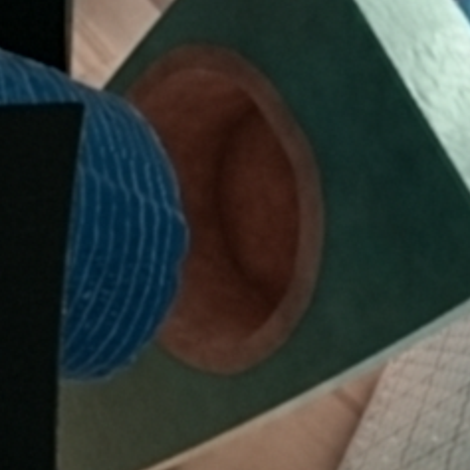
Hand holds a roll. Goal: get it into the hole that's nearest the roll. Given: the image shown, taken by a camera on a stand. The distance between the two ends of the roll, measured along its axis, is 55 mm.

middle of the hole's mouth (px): [192, 209]
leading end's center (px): [97, 243]
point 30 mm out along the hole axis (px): [59, 218]
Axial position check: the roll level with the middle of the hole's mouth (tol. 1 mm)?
no
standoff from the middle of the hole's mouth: 24 mm
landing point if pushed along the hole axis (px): [202, 232]
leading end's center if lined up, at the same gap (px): [88, 216]
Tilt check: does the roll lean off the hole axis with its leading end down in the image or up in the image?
down
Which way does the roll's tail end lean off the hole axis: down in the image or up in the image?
up
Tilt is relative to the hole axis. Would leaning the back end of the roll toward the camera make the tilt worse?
Yes
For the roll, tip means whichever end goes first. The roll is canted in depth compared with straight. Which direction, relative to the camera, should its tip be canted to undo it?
Toward the camera
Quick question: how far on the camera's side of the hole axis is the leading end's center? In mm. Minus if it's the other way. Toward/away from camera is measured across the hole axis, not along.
2
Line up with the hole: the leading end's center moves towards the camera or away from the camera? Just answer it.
away
